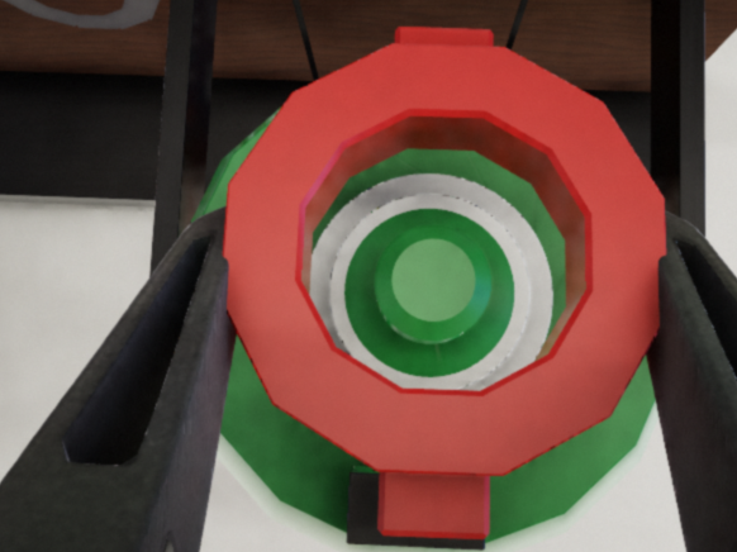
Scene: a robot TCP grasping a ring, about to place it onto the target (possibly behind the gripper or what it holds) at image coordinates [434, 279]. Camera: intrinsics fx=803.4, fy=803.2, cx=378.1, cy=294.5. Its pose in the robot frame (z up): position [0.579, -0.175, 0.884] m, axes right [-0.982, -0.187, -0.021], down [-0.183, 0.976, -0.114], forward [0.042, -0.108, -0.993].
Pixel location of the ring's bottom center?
[437, 270]
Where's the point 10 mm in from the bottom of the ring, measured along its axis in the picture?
[442, 254]
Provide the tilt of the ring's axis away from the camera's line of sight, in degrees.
14.2°
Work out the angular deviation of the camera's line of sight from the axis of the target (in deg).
8.1°
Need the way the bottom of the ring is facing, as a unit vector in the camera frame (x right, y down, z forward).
[0.00, 0.21, 0.98]
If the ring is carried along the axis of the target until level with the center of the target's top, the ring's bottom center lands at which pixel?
[435, 277]
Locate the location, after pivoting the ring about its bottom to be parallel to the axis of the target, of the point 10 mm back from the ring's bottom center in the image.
[441, 260]
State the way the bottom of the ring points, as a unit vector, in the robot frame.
[0.00, 0.09, -1.00]
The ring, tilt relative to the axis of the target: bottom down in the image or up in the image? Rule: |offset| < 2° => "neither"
down
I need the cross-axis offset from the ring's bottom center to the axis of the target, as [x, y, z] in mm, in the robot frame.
[0.1, 0.3, 0.0]
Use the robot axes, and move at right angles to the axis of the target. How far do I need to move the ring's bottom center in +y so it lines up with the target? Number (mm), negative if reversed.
+0.3
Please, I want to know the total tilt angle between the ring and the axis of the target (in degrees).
5.4°
